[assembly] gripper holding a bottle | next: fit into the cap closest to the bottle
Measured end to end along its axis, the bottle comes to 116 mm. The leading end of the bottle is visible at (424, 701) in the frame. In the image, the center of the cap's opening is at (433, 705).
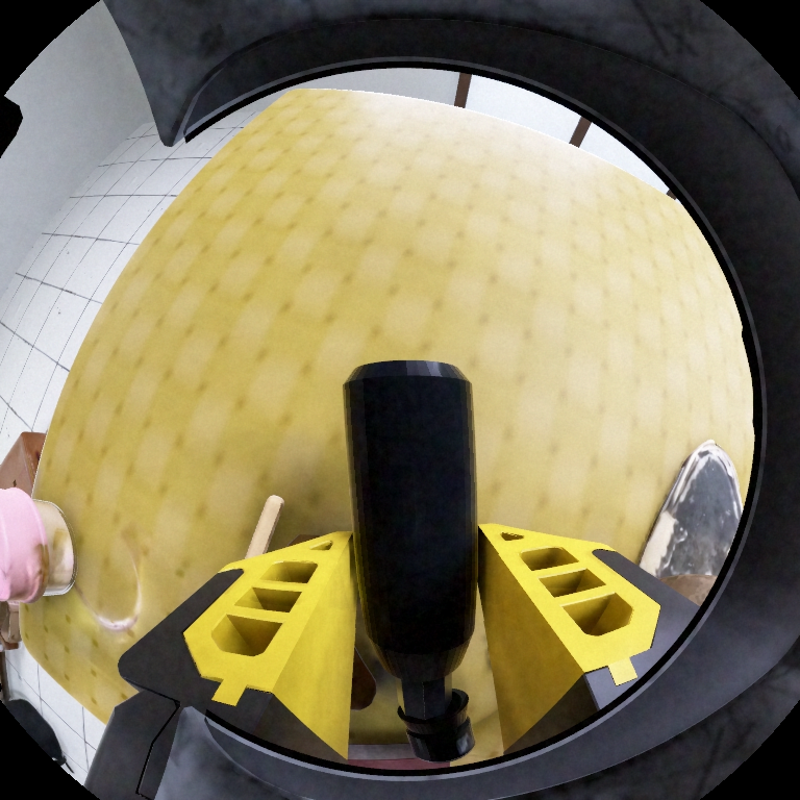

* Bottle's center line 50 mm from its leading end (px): (420, 592)
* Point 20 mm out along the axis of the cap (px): (422, 663)
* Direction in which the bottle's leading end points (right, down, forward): [0.06, 1.00, -0.03]
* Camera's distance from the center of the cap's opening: 14.2 cm
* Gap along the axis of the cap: 3.8 mm
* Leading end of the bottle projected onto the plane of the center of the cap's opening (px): (426, 708)
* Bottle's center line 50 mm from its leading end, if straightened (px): (395, 582)
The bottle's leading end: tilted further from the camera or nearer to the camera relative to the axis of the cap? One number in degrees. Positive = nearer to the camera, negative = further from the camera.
-14
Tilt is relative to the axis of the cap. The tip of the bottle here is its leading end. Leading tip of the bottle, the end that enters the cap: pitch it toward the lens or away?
Toward the lens
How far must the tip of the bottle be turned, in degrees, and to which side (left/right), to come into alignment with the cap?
7 degrees, right
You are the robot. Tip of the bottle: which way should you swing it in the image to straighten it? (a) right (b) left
a
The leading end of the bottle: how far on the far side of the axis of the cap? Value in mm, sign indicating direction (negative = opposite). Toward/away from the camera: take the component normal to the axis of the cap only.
-1.5
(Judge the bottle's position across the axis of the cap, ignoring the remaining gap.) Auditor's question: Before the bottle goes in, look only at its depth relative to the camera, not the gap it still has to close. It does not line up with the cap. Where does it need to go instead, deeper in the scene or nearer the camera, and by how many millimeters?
Deeper in the scene, 1.5 mm
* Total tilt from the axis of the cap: 16 degrees
